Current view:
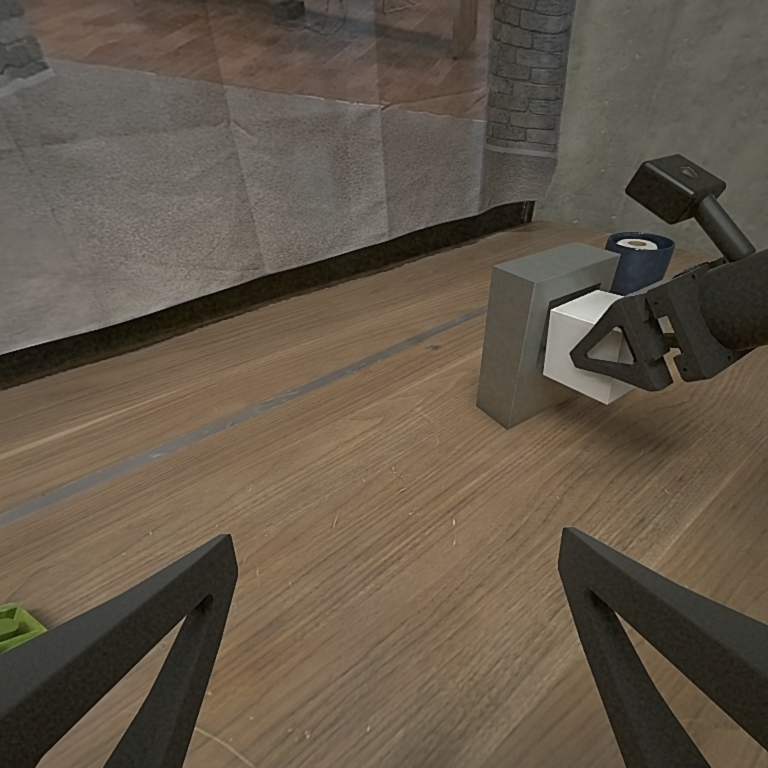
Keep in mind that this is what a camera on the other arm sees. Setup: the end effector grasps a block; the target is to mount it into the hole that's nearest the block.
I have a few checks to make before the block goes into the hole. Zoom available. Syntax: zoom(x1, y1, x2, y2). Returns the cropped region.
zoom(500, 240, 670, 410)
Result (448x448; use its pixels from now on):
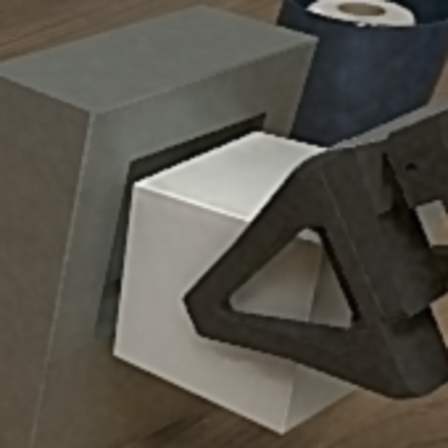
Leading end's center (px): x=183, y=244
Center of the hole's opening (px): x=177, y=229
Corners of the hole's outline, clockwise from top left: x=130, y=161, x=266, y=111, x=217, y=286, x=91, y=343
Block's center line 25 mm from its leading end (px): x=248, y=267
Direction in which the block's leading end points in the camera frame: [-0.53, -0.40, 0.75]
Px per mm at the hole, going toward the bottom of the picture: 3.0
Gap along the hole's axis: 0.0051 m
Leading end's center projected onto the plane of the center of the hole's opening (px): x=172, y=238
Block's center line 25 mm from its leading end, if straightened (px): x=246, y=273
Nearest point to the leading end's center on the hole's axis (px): x=189, y=235
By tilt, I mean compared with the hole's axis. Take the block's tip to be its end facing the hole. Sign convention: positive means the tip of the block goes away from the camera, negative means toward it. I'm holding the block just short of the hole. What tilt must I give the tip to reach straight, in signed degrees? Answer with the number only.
-2
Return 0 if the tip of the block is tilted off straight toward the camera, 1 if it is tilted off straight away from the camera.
1
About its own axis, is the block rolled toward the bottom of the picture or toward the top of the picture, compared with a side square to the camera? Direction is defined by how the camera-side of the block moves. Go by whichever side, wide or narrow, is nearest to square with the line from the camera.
Down
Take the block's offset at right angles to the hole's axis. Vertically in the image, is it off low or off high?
Low
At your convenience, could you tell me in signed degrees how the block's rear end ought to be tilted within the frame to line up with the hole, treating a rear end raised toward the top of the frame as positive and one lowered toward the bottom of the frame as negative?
-5°
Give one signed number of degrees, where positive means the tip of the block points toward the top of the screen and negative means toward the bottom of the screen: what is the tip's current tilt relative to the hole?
-5
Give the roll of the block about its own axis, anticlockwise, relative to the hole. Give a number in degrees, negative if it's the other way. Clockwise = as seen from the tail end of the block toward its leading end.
1
